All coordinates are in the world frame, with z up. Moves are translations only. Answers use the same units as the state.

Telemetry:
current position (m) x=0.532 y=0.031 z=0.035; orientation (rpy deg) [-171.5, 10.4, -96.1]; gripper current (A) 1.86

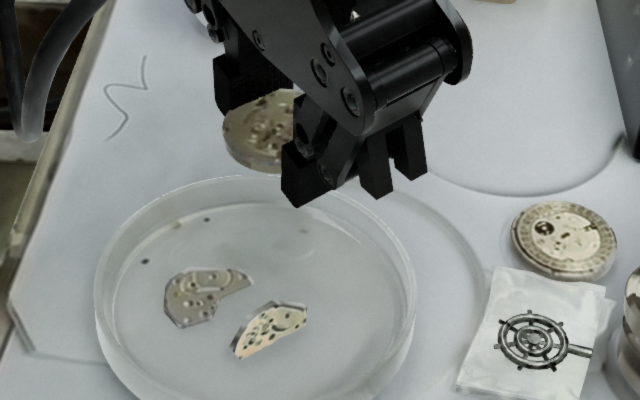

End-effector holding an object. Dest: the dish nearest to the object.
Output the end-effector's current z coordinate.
0.035
